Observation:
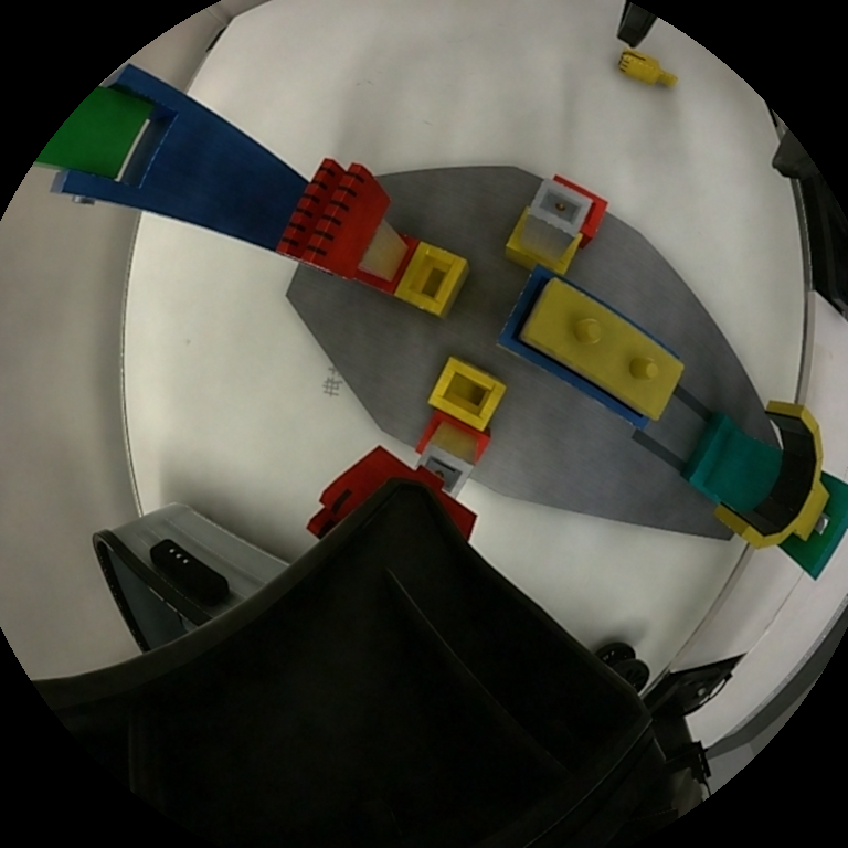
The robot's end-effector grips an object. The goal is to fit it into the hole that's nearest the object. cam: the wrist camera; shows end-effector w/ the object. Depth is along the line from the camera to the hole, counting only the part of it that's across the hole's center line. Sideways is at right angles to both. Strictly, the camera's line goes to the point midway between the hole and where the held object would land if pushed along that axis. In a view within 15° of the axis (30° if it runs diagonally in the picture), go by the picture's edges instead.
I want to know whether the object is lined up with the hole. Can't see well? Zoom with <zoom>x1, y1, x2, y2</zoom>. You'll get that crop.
<zoom>360, 420, 480, 540</zoom>
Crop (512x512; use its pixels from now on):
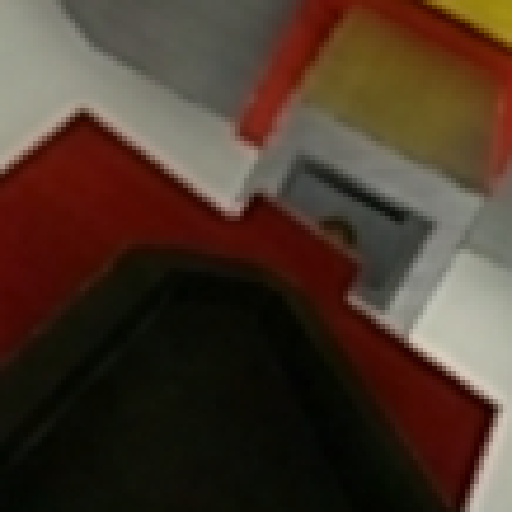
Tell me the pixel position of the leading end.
(302, 238)
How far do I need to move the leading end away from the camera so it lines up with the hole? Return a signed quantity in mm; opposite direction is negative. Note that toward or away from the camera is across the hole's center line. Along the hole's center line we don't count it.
2.6
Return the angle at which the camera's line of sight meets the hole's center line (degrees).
23
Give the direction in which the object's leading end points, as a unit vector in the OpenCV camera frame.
[0.31, -0.28, 0.91]
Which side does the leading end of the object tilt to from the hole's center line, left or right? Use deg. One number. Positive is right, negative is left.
5
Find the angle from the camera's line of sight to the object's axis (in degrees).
31
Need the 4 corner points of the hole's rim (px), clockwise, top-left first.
(302, 156), (430, 225), (381, 307), (256, 240)
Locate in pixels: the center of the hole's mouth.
(342, 233)
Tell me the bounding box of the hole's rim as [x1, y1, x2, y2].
[256, 156, 430, 307]
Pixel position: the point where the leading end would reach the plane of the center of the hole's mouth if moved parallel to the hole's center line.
(321, 197)
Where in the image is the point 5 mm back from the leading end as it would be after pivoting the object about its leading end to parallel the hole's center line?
(292, 259)
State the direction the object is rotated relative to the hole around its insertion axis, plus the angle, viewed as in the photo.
clockwise, 6°
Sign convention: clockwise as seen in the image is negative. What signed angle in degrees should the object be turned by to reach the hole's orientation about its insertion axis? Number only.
6
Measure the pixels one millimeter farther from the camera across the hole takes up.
9.1
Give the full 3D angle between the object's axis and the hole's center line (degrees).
8
